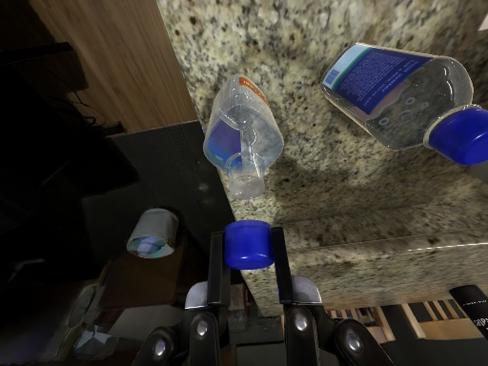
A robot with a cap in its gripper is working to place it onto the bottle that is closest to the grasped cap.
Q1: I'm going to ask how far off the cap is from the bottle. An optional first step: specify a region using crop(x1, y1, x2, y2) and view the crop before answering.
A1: crop(160, 120, 320, 280)
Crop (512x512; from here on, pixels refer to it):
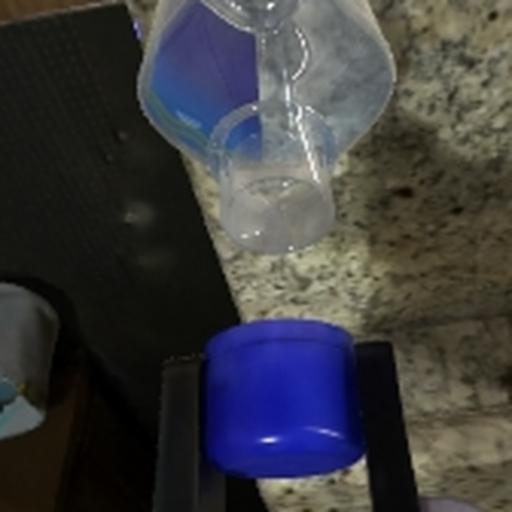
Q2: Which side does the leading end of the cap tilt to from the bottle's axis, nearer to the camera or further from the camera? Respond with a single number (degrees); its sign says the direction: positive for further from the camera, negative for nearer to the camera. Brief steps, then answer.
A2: If it were straight, the cap would be seen about 58° from end-on
It's seen about 69° from end-on
Its back end leans 69 - 58 = 11° further from the camera, so its leading end points nearer to the camera
=> -11
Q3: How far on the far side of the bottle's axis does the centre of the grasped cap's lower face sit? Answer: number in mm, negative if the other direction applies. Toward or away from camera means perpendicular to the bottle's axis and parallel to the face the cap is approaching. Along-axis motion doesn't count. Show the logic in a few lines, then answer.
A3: Leading end at (279, 348), bottle at (277, 216)
Gap along the axis ≈ 24.0 mm
Pushed straight on, it lands at (273, 259)
Its miss has a component of 42.5 px further from the camera
Scale that way ≈ 3.03 px/mm
Offset = 42.5 / 3.03 = 14.0 mm
=> 14.0
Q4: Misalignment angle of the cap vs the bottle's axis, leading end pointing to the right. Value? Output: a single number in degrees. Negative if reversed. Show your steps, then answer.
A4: Leading end at (279, 348)
20 mm back along its center line: (285, 453)
If it were straight, that would be at (286, 446)
The difference has a component of 1.6 px to the left
At about 5.54 px/mm, that's 1.6 / 5.54 = 0.3 mm
Its back end leans asin(0.3 / 20) = 1° that way, so its leading end points to the right
=> 1
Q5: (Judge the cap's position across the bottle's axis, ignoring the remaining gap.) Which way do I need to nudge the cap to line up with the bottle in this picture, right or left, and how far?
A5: Right, 1.7 mm
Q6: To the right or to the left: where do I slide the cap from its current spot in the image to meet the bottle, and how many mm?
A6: To the right, 1.7 mm
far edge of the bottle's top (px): (280, 255)
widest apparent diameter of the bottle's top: 115 px
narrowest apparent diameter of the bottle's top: 82 px
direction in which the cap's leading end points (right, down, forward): [-0.04, -0.81, 0.58]
